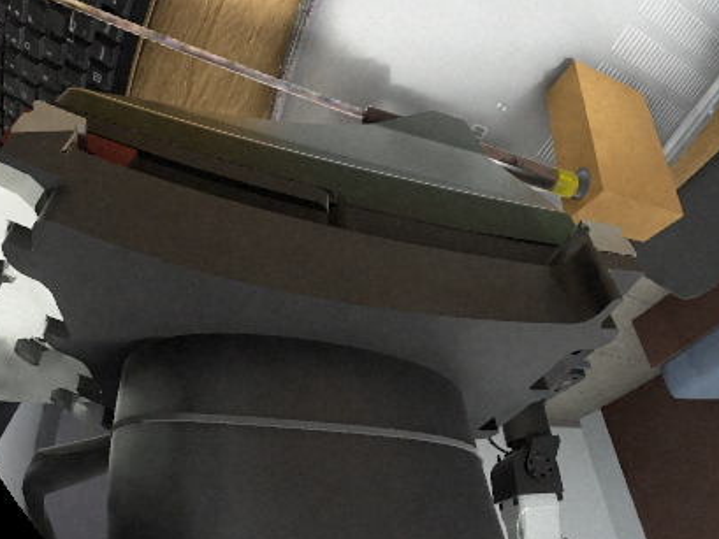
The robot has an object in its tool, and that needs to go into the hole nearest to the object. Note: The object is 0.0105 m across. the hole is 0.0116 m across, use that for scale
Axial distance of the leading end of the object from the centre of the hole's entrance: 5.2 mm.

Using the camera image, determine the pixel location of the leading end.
[572, 186]
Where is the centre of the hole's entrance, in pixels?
[579, 184]
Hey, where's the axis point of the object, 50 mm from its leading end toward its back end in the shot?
[460, 148]
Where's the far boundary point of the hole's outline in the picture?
[572, 181]
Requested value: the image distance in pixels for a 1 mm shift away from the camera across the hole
1.4
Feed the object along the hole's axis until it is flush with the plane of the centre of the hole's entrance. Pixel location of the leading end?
[582, 189]
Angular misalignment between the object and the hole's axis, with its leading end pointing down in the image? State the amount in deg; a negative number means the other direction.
0.8
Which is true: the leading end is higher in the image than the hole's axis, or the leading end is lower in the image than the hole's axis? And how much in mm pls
lower, 1.8 mm
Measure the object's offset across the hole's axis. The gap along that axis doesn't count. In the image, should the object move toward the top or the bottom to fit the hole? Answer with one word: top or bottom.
top
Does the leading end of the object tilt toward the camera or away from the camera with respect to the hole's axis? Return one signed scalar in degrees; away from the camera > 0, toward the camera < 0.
1.1
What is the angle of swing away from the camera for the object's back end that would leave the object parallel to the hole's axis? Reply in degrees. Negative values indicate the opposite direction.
1.1
